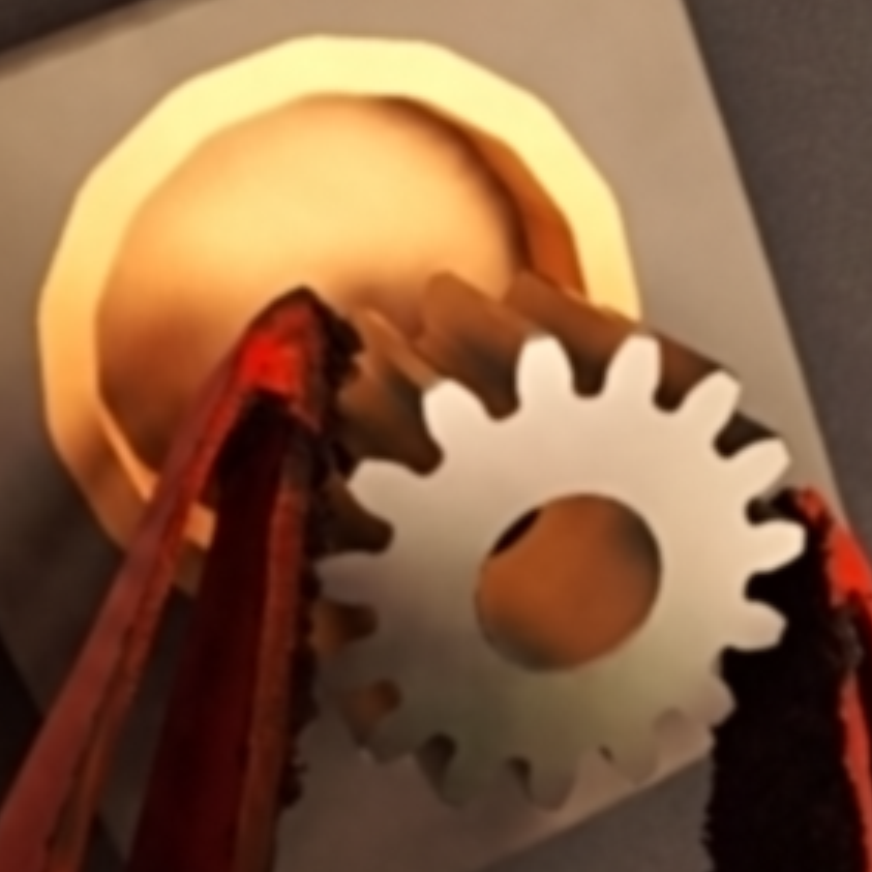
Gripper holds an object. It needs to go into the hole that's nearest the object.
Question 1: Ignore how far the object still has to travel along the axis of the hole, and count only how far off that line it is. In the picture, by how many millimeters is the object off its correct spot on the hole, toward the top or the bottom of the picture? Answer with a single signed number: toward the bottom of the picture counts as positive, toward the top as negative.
+14 mm

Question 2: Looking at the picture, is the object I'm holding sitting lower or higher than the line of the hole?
lower

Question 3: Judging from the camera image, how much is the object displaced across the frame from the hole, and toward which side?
11 mm toward the right
